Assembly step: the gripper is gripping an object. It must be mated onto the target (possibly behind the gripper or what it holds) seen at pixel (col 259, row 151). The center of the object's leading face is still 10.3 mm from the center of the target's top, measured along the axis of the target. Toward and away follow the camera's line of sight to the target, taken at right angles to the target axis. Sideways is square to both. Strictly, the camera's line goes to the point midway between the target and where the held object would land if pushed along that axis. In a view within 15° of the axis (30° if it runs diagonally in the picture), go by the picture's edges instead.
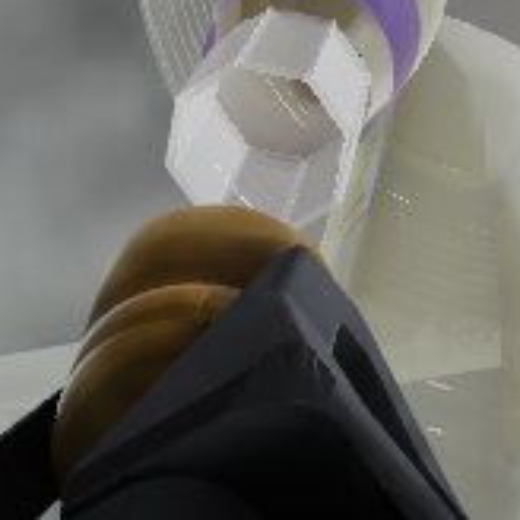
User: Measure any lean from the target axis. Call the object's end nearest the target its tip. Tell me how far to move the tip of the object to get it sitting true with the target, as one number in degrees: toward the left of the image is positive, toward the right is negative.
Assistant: -7°
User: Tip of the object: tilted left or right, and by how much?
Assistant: Left by 7°
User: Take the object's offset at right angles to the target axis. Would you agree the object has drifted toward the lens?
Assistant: No
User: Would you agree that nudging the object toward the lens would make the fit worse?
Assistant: No
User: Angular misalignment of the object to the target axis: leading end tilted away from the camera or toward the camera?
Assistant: Toward
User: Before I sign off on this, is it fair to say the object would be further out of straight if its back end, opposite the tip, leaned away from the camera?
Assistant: Yes
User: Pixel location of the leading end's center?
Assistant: (220, 305)
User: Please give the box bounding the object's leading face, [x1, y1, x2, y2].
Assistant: [100, 201, 339, 402]
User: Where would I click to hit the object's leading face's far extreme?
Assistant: (179, 395)
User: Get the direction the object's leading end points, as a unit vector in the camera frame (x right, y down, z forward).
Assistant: [0.01, -0.37, 0.93]
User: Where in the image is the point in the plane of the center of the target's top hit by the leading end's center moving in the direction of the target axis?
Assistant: (234, 272)
